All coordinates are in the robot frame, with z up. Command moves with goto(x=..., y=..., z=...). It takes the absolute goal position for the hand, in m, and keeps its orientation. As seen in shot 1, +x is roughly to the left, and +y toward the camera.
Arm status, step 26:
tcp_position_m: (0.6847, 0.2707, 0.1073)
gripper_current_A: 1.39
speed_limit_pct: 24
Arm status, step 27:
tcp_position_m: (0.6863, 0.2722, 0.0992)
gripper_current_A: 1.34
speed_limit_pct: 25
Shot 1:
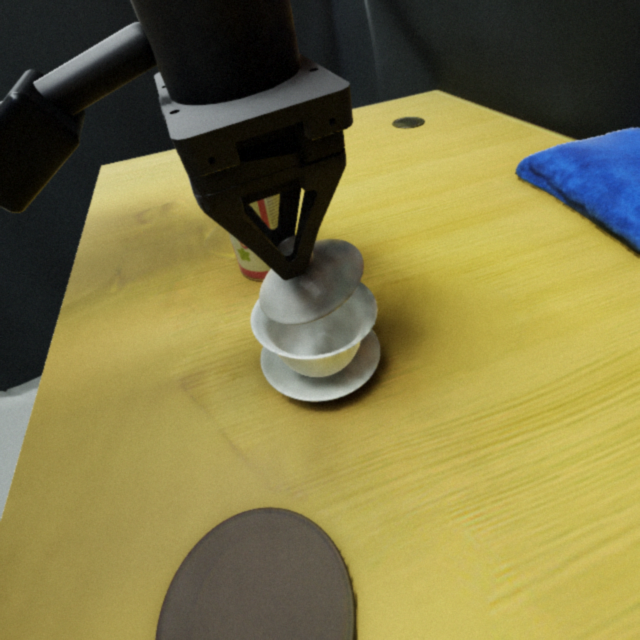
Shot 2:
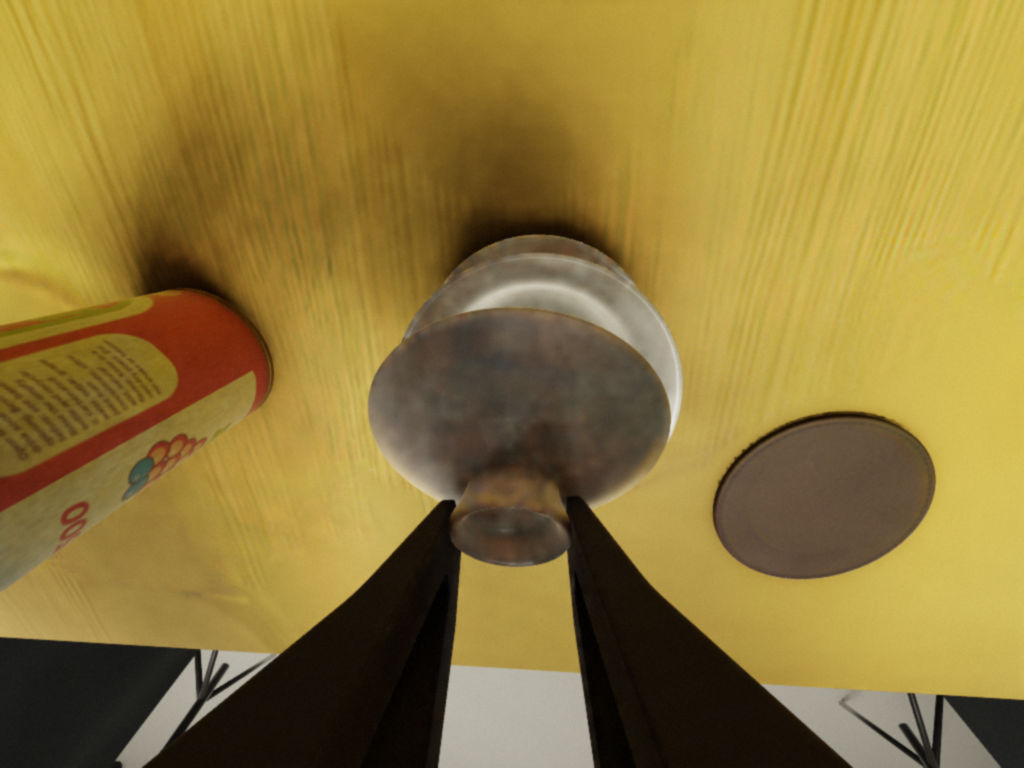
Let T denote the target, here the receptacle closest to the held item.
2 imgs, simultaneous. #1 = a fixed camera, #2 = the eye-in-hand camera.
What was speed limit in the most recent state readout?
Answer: 25%
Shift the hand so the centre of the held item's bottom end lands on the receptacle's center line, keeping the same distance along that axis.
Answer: goto(x=0.6867, y=0.2770, z=0.0992)
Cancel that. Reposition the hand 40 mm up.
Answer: goto(x=0.6863, y=0.2722, z=0.1392)
